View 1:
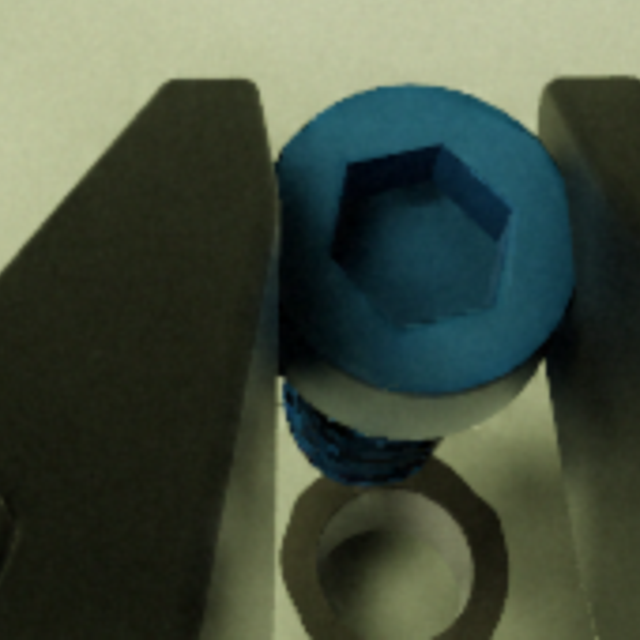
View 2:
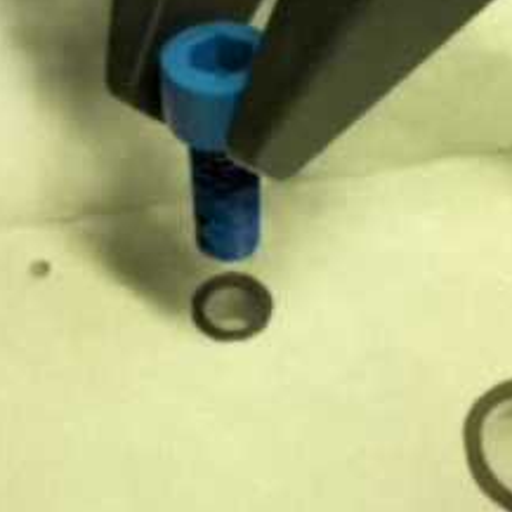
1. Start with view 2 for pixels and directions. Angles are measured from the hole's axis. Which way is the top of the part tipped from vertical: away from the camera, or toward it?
away
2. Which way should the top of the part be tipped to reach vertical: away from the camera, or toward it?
toward
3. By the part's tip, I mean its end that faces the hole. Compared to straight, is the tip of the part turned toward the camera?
Yes
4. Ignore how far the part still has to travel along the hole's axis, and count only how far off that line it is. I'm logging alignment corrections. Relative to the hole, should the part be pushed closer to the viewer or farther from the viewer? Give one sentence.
It should be pushed farther from the viewer.
